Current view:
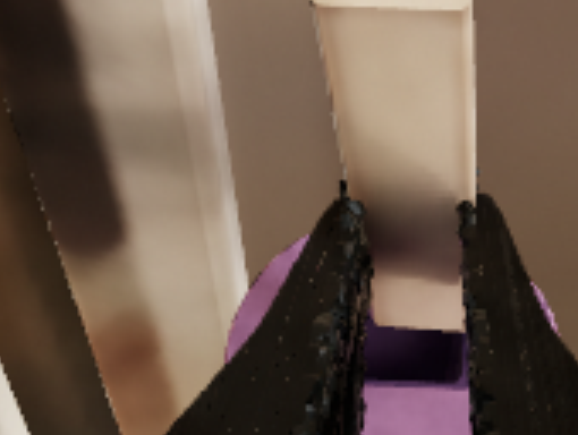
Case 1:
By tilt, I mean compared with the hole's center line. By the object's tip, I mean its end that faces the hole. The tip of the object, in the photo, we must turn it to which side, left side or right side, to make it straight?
left
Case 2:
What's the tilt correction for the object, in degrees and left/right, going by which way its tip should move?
7° left
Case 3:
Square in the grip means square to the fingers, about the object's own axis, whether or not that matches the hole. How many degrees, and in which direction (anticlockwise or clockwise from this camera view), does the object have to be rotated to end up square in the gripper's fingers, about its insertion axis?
6°, anticlockwise
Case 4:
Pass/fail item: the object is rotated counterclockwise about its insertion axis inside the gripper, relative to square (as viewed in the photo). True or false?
False
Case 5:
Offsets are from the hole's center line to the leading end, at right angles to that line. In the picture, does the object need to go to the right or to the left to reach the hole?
It needs to go to the left.
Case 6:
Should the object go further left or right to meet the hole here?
left
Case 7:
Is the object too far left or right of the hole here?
right
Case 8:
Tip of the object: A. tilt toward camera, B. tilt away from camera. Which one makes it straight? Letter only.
A
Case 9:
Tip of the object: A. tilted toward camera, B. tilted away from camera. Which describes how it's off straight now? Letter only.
B
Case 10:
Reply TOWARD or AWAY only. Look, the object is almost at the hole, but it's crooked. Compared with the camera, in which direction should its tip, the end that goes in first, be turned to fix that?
TOWARD
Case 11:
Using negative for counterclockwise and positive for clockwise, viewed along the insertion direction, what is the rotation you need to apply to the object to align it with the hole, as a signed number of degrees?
-5°
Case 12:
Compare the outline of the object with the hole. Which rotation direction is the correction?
Counterclockwise
